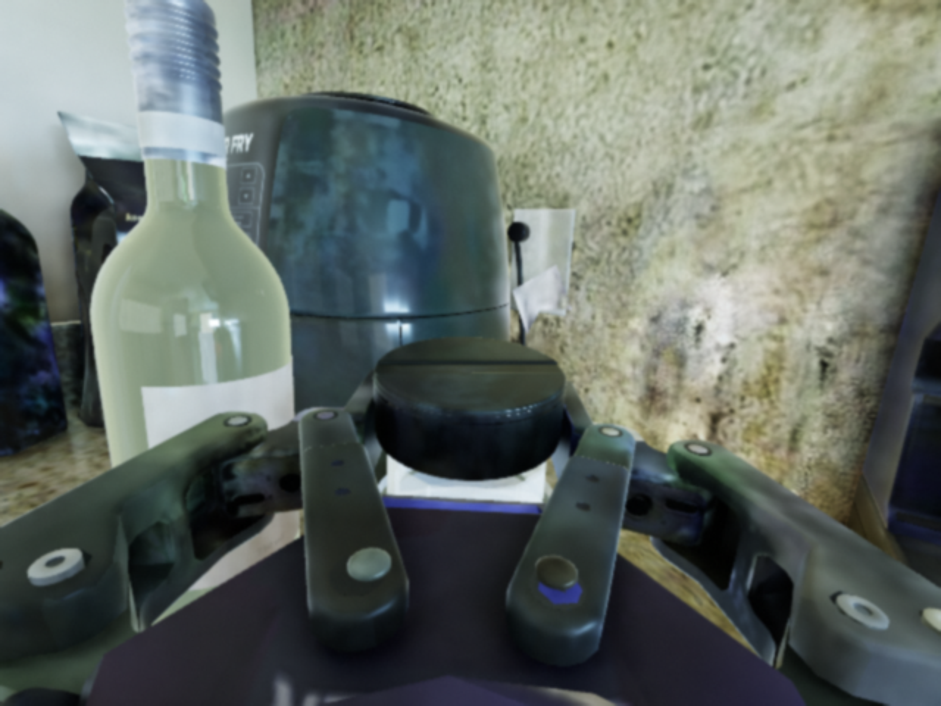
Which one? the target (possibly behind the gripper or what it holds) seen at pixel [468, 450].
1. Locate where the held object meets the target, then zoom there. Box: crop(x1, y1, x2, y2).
crop(310, 240, 620, 550)
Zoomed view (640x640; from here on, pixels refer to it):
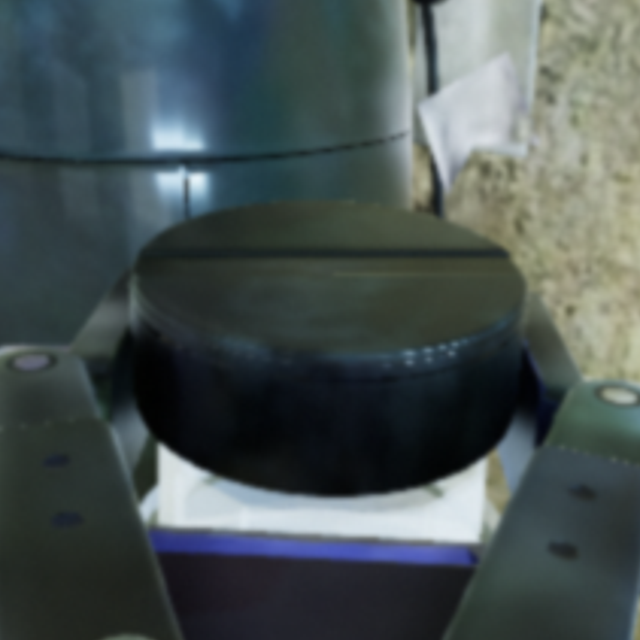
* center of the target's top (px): [326, 435]
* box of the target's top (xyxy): [158, 373, 488, 524]
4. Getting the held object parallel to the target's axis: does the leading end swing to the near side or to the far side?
near side
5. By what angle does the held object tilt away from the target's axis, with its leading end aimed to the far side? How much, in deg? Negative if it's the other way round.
7
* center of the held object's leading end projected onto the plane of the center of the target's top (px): [322, 434]
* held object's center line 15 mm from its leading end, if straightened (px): [330, 285]
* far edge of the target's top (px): [328, 372]
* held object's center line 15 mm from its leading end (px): [329, 290]
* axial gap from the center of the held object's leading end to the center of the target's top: 8.2 mm
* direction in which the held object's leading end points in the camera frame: [-0.04, 0.93, 0.35]
